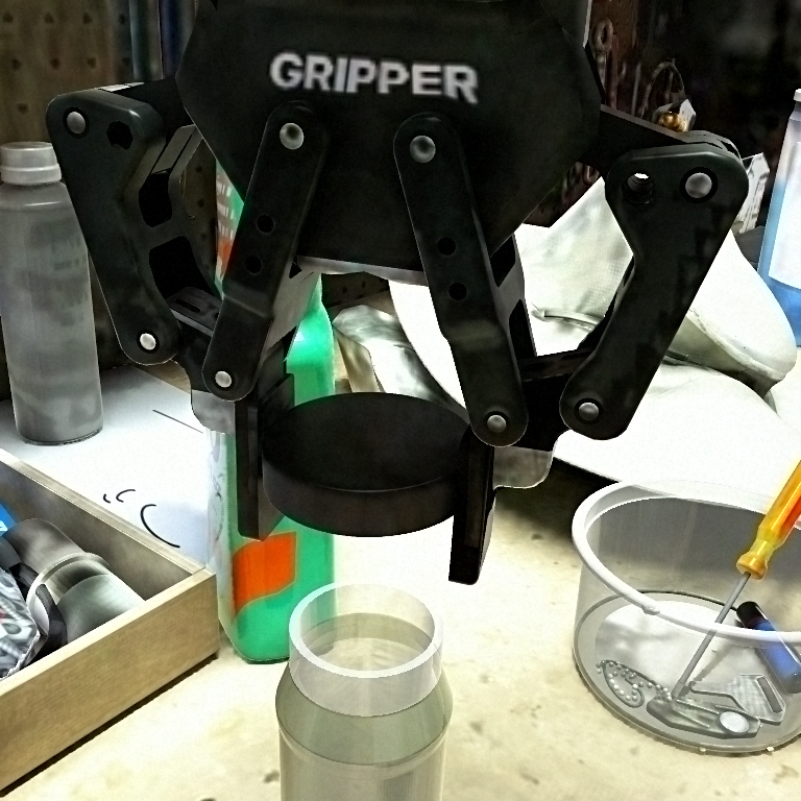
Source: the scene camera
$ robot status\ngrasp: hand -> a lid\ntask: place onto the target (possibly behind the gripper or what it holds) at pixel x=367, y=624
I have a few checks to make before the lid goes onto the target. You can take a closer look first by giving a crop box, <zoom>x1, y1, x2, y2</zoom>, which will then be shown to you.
<zoom>60, 340, 500, 780</zoom>
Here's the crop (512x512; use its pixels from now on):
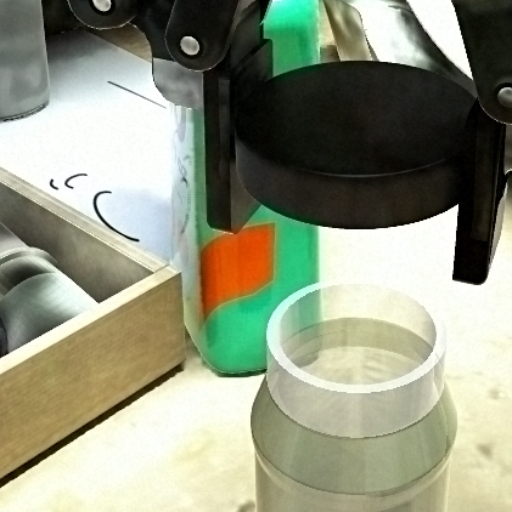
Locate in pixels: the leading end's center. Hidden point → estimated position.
(360, 160)
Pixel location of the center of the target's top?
(357, 330)
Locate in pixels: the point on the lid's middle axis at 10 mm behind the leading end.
(360, 117)
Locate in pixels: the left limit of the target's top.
(266, 328)
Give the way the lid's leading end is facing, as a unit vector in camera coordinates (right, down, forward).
[-0.02, 0.90, 0.43]
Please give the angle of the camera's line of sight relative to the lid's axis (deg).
59 deg
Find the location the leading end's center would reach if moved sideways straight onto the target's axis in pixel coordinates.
(363, 154)
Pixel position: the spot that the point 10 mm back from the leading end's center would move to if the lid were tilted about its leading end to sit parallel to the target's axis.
(361, 116)
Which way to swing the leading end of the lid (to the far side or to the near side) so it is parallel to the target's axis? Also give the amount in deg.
near side, 1 deg
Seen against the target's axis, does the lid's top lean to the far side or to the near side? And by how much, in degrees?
near side, 1 deg
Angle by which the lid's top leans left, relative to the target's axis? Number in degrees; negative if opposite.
1
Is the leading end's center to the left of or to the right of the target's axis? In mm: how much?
left, 0.6 mm
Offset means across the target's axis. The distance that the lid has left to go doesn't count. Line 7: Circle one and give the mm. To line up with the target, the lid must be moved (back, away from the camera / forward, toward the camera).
Back, away from the camera, 2.7 mm
